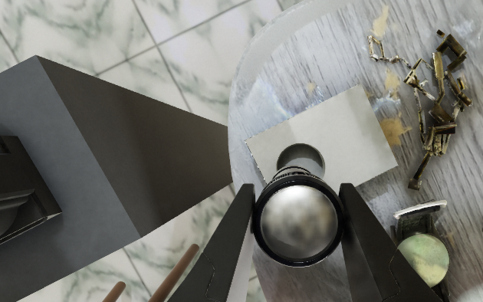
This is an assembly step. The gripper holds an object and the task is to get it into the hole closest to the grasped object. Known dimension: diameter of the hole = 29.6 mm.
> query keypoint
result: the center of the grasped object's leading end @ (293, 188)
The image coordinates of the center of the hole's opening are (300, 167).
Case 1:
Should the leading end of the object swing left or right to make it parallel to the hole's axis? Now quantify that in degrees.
0 degrees
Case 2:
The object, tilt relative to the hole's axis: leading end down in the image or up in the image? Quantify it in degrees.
1 degree up
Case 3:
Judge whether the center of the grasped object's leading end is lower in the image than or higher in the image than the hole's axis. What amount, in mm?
11.9 mm lower
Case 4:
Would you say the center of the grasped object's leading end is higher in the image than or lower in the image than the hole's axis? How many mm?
11.9 mm lower
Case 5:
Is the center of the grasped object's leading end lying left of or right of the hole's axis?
Left
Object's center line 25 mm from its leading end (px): (294, 193)
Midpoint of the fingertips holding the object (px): (291, 191)
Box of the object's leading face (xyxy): [270, 164, 316, 210]
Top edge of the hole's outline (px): (300, 142)
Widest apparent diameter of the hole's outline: 49 px
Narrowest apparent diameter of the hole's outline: 49 px
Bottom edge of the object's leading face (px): (293, 211)
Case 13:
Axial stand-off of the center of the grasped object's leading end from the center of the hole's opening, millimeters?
Unclear from nearly end-on: roughly 0 to 24 mm. A look from the side would settle it.
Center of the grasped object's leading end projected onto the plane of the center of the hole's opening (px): (293, 187)
